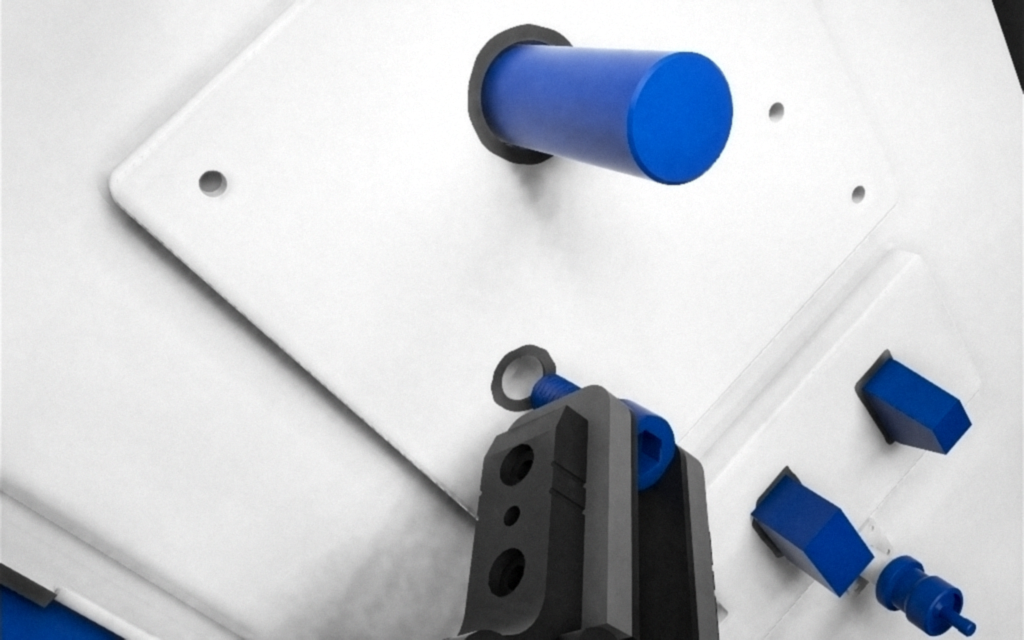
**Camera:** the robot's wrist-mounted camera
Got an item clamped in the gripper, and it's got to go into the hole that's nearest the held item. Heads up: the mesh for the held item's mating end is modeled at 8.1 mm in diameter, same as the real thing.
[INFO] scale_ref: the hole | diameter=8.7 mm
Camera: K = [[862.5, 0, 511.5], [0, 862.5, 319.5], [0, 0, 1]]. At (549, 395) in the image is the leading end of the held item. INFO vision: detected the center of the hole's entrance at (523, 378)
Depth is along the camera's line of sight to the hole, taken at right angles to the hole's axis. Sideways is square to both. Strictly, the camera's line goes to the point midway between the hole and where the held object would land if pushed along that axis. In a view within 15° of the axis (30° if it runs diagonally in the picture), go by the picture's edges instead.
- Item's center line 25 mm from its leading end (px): (630, 445)
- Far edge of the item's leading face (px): (563, 406)
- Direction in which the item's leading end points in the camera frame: [-0.47, -0.24, 0.85]
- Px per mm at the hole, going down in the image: 5.6
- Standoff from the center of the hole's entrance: 1.1 mm
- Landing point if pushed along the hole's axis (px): (546, 393)
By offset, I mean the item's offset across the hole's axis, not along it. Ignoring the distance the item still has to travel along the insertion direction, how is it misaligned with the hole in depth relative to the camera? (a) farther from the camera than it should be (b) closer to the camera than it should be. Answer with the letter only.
a
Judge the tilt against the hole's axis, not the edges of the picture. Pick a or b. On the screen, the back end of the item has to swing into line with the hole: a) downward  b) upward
a
